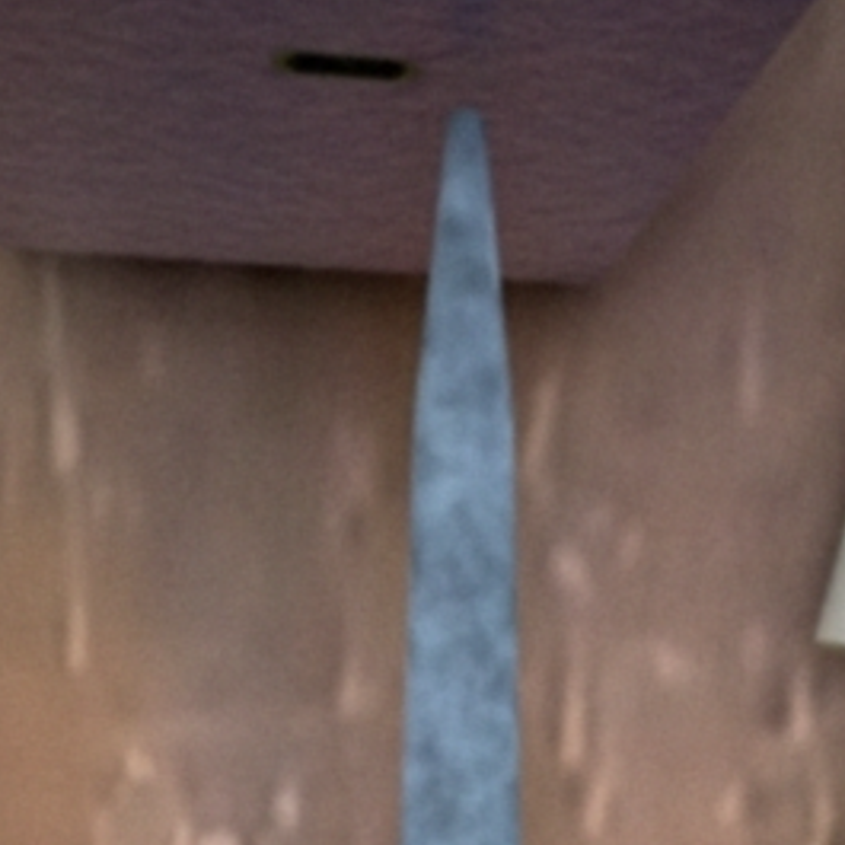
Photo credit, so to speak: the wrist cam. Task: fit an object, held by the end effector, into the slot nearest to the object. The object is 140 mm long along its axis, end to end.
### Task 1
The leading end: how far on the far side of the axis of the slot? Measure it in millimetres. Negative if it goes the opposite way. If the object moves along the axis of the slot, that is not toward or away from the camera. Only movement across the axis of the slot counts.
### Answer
0

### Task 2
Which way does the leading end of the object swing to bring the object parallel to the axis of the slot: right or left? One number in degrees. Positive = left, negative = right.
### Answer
0

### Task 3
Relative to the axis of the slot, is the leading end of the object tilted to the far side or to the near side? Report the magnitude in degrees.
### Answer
Far side, 10°

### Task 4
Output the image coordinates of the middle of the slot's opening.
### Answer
(345, 66)

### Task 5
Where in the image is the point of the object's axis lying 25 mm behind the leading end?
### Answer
(462, 720)

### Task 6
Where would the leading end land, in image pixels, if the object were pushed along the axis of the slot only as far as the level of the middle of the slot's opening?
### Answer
(466, 66)

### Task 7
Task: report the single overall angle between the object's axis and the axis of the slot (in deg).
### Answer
10°
